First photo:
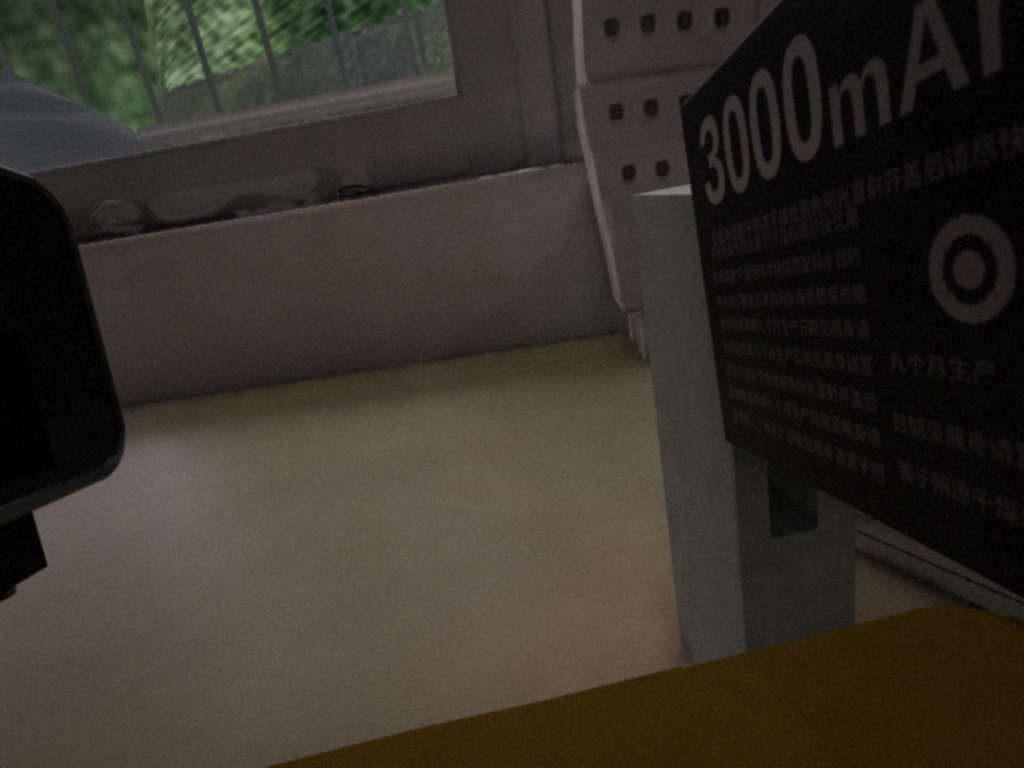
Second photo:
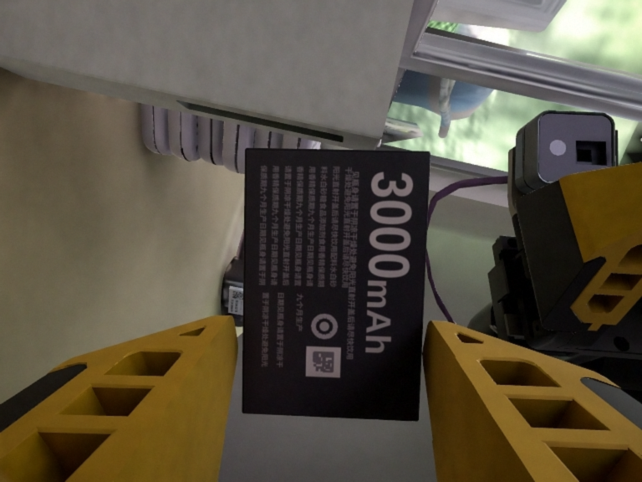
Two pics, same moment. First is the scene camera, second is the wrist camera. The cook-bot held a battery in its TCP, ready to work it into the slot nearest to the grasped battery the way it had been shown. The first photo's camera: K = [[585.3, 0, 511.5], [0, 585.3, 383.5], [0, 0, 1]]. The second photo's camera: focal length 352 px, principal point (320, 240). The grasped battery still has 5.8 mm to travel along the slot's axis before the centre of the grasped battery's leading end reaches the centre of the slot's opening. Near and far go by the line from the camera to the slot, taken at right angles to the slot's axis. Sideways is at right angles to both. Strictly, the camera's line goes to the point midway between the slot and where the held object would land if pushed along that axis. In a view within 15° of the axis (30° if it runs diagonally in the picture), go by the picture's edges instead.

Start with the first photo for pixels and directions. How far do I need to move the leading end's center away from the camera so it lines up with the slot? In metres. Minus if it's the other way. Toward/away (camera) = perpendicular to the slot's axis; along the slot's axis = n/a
0.0244

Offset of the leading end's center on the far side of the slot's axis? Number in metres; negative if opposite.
-0.0244

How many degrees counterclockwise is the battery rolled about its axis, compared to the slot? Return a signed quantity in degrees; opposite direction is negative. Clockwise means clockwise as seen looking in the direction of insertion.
-0.7

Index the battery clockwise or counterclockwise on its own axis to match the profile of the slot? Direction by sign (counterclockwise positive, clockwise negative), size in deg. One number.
0.7

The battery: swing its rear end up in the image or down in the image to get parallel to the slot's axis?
Down

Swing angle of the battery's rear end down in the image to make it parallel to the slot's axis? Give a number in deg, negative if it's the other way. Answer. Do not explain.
8.9

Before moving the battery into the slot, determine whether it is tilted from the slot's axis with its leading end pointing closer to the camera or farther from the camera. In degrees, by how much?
6.9° farther

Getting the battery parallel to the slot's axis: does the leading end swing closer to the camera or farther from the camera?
Closer
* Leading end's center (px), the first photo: (723, 276)
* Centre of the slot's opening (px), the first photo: (790, 404)
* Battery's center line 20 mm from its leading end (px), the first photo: (797, 264)
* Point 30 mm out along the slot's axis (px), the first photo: (928, 491)
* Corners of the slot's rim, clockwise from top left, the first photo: (757, 257), (813, 246), (817, 529), (770, 538)
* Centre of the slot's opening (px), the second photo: (261, 121)
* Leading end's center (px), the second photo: (336, 150)
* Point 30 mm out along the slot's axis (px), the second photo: (241, 219)
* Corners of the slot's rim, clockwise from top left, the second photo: (174, 99), (343, 136), (343, 142), (187, 108)
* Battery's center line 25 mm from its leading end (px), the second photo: (334, 245)
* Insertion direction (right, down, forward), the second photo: [0.22, -0.97, -0.08]
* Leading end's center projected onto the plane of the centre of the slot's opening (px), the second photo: (341, 128)
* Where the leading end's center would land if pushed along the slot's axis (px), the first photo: (706, 271)

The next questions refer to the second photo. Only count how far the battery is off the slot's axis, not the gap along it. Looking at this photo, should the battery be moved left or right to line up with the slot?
It should be moved left.

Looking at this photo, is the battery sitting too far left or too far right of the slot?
It's sitting too far right.
